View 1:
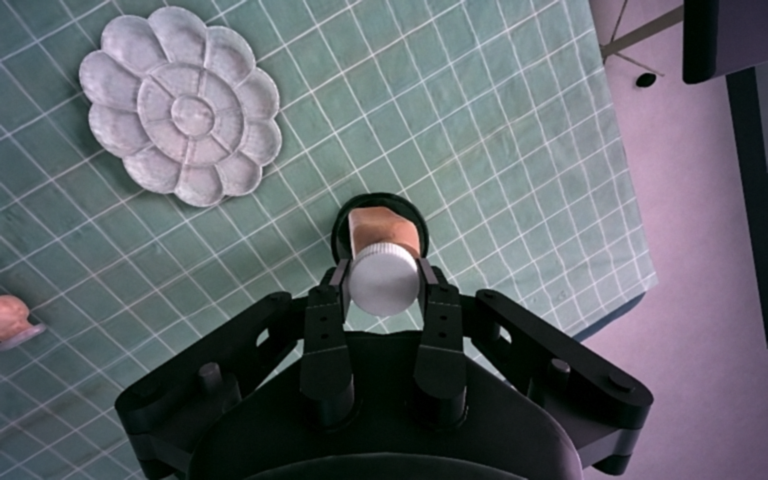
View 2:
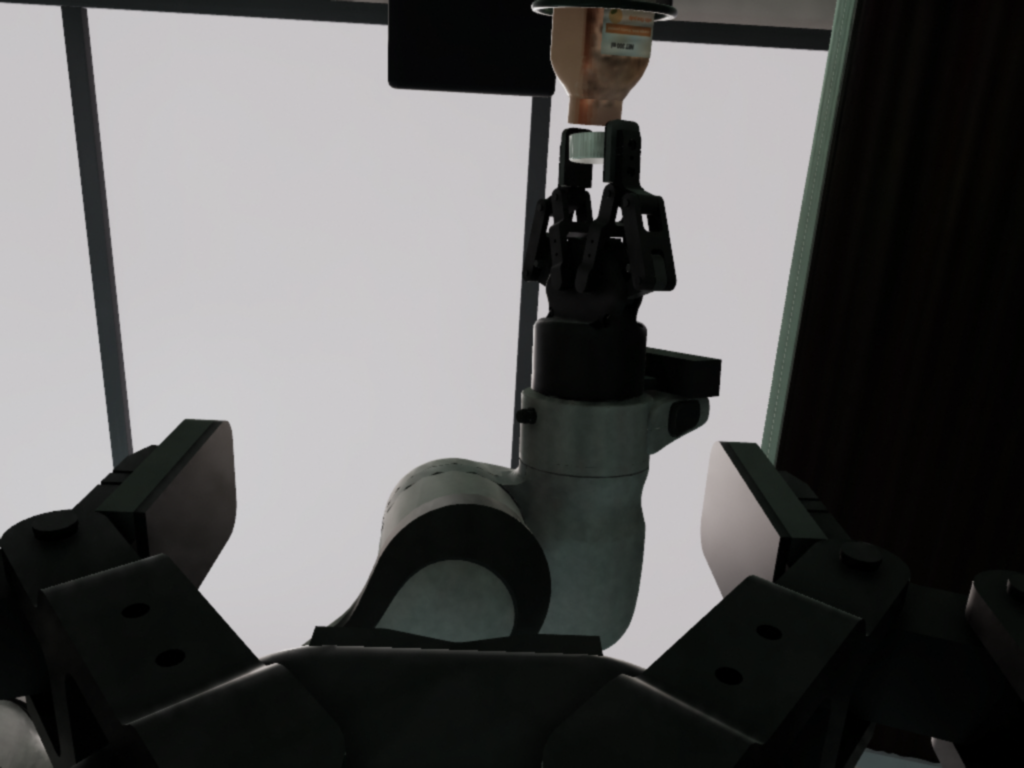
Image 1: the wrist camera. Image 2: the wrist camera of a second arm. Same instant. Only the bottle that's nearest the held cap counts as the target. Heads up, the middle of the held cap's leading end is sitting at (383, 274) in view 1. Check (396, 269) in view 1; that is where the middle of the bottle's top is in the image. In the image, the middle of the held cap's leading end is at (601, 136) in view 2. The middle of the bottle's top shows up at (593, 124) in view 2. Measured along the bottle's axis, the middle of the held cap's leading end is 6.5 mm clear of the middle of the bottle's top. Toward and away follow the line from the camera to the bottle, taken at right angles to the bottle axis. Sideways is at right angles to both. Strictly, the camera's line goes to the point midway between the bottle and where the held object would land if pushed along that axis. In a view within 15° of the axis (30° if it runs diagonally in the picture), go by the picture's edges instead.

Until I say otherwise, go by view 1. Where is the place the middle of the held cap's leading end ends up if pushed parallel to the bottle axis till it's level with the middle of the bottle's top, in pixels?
(382, 270)
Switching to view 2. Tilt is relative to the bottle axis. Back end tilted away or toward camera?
toward
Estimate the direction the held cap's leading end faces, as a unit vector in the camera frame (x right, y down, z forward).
[0.02, -0.99, -0.16]
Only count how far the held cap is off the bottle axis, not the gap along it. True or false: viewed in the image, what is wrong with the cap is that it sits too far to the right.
True
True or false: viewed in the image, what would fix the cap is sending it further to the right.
False
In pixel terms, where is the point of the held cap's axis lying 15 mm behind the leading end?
(600, 160)
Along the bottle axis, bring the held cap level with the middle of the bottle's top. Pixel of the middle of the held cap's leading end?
(602, 125)
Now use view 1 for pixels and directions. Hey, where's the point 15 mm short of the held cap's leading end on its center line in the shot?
(383, 285)
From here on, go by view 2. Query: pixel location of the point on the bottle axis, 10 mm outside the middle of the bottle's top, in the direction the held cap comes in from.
(592, 140)
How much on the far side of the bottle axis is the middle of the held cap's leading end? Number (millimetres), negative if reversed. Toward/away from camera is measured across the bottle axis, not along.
-7.7
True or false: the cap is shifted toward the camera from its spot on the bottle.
True
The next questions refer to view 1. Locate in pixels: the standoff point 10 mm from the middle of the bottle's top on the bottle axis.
(400, 274)
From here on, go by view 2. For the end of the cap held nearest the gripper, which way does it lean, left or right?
right
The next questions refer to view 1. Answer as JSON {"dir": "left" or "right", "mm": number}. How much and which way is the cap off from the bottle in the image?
{"dir": "left", "mm": 8.6}
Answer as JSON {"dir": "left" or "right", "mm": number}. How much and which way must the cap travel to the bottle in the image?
{"dir": "right", "mm": 8.6}
